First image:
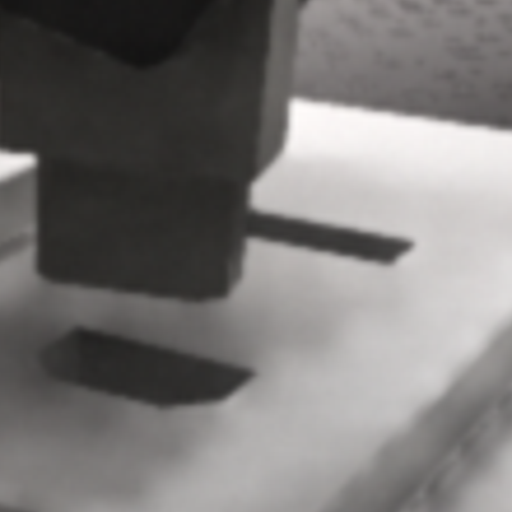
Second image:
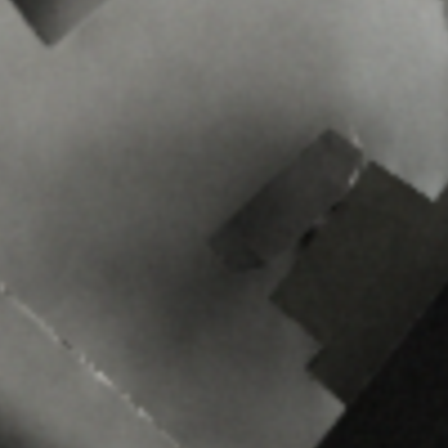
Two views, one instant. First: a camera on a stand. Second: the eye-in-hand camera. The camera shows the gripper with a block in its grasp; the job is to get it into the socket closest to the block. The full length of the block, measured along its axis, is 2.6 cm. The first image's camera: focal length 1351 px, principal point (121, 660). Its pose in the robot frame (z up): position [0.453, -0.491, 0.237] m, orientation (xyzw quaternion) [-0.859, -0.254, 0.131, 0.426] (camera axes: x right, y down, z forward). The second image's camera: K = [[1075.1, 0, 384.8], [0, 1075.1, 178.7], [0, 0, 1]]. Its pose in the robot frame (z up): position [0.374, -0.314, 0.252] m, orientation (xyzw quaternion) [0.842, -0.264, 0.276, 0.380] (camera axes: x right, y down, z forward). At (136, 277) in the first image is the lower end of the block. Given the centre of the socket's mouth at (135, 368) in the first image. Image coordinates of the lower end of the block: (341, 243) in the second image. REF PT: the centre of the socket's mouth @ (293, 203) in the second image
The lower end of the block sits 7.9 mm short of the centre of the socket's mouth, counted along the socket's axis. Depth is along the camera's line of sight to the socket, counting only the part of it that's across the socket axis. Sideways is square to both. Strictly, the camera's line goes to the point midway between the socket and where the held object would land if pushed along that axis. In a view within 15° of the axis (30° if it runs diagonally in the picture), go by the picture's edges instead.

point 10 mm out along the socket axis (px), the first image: (135, 255)
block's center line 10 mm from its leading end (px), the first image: (142, 152)
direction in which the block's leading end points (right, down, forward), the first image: [-0.04, 0.84, 0.55]
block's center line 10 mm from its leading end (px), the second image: (409, 295)
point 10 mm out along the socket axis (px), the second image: (357, 255)
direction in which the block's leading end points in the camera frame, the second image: [-0.65, -0.44, 0.62]
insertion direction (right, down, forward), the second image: [-0.67, -0.49, 0.56]
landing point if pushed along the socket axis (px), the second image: (291, 202)
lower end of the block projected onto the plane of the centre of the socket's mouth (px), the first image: (136, 366)
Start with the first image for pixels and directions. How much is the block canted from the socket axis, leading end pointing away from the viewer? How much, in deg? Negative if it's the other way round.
-4
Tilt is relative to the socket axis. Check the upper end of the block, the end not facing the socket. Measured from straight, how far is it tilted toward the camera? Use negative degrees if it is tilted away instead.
-4°
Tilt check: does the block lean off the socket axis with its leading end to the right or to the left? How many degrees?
left, 3°
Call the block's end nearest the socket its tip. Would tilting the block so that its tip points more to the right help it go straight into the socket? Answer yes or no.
yes
